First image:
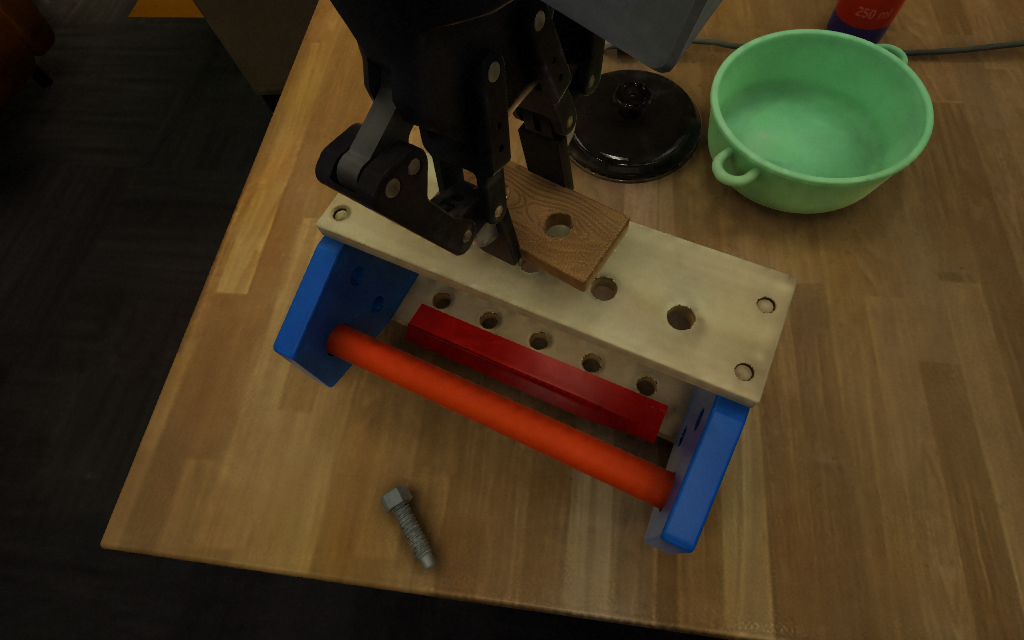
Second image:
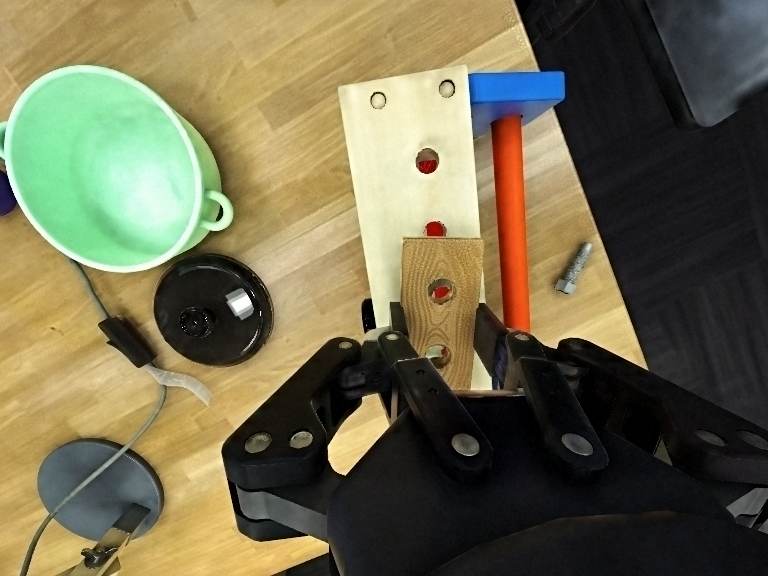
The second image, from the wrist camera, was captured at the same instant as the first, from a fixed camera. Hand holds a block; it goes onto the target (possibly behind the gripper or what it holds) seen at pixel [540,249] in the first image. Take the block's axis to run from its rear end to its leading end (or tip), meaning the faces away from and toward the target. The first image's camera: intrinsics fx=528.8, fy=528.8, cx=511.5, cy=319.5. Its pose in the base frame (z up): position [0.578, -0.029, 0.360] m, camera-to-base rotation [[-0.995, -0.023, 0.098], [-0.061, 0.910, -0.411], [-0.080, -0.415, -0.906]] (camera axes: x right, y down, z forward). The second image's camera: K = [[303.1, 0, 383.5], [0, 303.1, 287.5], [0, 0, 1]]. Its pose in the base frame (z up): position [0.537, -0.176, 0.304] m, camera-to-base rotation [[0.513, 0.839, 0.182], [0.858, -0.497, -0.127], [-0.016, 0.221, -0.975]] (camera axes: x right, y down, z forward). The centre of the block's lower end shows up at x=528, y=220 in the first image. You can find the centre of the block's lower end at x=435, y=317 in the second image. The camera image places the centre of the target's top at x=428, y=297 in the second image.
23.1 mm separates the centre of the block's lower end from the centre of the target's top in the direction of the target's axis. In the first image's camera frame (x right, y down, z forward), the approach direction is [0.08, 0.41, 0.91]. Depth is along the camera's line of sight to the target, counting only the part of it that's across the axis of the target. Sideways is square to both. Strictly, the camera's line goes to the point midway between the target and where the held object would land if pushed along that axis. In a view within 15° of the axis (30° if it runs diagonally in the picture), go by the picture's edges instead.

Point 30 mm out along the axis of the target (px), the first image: x=538, y=215
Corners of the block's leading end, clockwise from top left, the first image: x=480, y=157, x=629, y=229, x=584, y=293, x=434, y=212
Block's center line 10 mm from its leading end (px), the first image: x=526, y=208
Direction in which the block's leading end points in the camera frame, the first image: [0.13, 0.41, 0.91]
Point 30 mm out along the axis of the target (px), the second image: x=435, y=312
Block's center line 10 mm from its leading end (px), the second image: x=438, y=324
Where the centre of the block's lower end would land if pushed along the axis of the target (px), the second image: x=429, y=306
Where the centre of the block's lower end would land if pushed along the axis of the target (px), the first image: x=531, y=246
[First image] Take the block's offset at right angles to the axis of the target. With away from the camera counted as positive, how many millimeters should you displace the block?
-2.3 mm
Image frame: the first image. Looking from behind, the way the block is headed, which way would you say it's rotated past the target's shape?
Clockwise.
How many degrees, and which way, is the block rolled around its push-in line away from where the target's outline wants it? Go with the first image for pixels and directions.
9° clockwise.
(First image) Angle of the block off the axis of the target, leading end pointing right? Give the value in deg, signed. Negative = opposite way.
3
